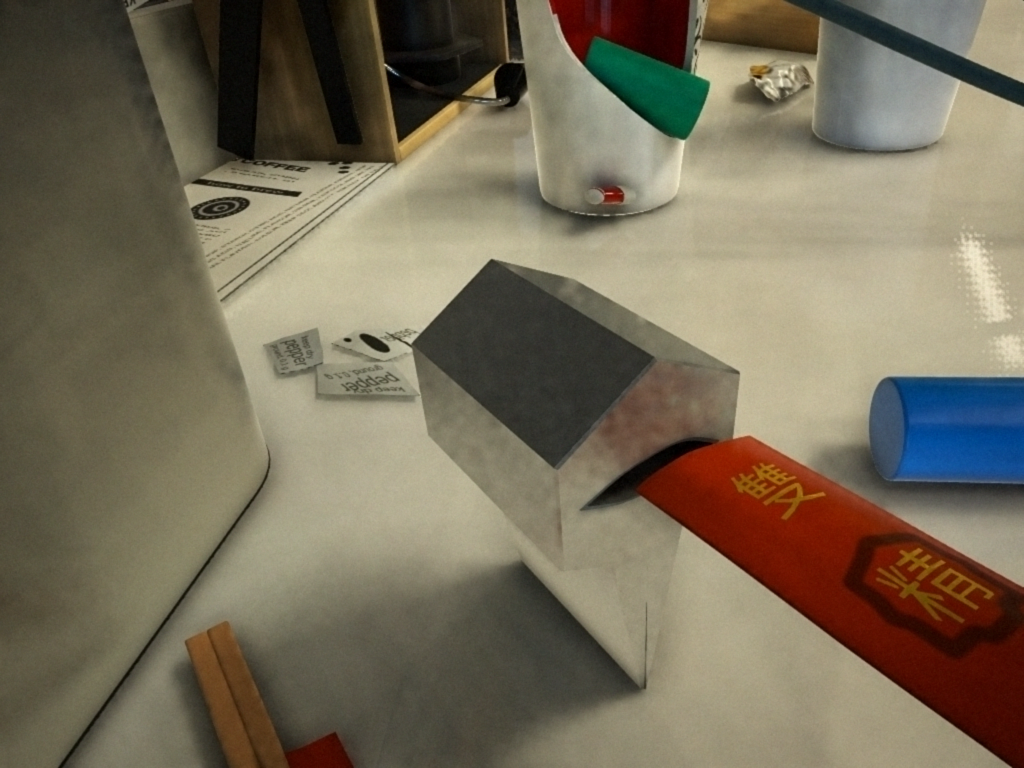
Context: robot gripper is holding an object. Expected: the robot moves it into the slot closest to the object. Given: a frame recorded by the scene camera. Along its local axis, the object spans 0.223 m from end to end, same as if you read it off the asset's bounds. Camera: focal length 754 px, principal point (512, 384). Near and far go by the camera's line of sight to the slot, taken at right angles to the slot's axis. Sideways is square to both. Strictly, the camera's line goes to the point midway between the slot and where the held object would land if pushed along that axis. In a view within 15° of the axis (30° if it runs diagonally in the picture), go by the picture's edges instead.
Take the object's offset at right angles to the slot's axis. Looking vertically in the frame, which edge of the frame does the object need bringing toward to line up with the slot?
The bottom edge
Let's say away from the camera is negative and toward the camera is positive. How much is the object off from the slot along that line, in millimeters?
-4.0 mm
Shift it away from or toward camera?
Toward
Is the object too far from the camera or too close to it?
Too far from the camera, by 4.0 mm.
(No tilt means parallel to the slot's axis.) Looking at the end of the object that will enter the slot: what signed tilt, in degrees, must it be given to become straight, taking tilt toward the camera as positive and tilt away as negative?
3°
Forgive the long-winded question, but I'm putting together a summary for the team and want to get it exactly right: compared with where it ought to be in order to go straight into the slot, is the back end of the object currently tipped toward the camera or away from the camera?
Toward
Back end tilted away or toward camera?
toward
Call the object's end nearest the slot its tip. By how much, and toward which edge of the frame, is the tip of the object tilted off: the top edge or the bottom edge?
2° toward the bottom edge
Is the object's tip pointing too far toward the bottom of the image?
Yes
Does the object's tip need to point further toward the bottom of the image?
No
